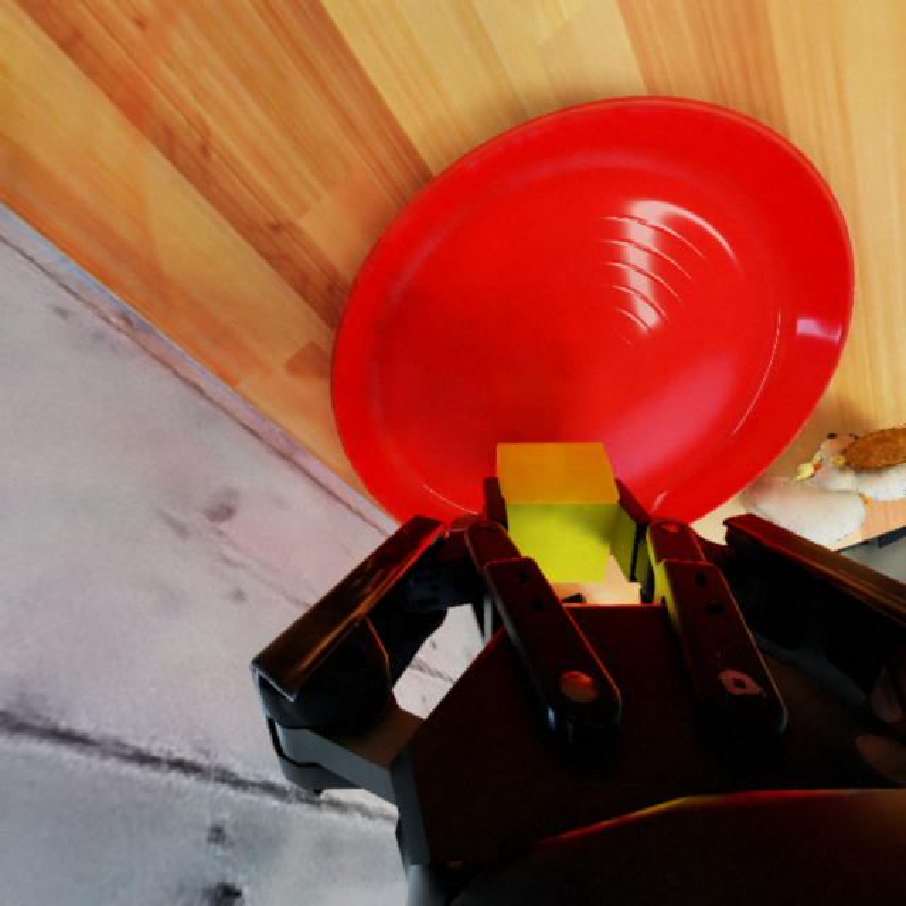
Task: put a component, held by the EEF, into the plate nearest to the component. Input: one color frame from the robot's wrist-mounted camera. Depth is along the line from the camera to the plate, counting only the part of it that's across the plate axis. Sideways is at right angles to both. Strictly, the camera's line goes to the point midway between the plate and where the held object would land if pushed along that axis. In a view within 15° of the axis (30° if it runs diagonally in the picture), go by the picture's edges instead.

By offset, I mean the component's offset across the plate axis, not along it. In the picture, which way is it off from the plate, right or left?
left
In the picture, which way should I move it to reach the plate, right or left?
right
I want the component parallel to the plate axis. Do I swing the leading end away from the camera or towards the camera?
towards
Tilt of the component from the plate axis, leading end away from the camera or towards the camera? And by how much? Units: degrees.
8° away
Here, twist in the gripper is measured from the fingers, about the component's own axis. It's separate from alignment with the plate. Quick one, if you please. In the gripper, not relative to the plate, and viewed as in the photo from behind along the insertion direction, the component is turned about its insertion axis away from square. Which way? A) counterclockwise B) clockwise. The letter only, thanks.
B
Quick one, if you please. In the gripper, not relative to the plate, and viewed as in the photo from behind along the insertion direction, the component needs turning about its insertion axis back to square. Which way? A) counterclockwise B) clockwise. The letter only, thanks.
A
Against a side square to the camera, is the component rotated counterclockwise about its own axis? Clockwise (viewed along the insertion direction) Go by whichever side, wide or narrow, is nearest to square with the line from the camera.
no
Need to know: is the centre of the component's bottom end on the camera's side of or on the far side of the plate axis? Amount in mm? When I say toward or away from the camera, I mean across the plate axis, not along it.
22.0 mm to the far side
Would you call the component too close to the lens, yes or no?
No
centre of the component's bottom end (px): (545, 484)
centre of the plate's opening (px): (577, 415)
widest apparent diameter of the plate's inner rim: 539 px
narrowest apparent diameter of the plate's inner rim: 418 px
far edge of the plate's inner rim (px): (621, 550)
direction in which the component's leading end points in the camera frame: [0.02, -0.51, 0.86]
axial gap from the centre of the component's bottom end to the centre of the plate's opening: 6.8 mm
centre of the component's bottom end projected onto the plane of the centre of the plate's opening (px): (542, 473)
